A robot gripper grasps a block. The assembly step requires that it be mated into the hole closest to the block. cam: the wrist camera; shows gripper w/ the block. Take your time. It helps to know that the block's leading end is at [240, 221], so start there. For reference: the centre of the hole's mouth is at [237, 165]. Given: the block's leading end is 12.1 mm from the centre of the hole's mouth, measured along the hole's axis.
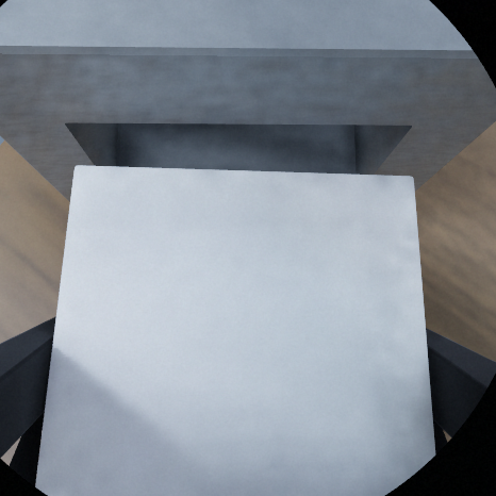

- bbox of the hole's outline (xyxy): [63, 122, 413, 194]
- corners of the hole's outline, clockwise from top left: [63, 122], [413, 125], [357, 194], [114, 193]
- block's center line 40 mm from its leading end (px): [235, 451]
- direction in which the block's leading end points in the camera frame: [0.01, -0.91, 0.41]
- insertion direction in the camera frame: [0.00, -0.97, 0.26]
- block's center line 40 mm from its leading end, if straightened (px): [239, 449]
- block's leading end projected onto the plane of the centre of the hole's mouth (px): [240, 158]
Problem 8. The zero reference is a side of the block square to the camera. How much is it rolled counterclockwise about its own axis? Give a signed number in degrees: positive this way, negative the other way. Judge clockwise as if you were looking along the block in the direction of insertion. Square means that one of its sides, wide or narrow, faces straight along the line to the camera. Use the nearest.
-1
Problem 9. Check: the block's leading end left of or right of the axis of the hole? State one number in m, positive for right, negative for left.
0.0005
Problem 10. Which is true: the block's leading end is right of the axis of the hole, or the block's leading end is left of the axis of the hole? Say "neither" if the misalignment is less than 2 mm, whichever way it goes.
neither
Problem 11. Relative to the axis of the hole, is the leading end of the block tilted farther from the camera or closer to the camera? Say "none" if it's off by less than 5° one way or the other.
farther
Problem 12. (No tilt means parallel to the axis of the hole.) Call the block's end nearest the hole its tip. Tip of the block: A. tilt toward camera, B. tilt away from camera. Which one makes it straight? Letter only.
A
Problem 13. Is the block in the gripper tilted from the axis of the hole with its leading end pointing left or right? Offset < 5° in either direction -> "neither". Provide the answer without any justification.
neither
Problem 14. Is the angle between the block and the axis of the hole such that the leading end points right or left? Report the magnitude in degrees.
right, 1°
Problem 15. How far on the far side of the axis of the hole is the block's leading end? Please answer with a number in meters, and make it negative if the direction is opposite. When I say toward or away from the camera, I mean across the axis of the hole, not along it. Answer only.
-0.0052
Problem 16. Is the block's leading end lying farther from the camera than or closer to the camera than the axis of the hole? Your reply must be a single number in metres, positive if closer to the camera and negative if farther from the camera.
0.0052
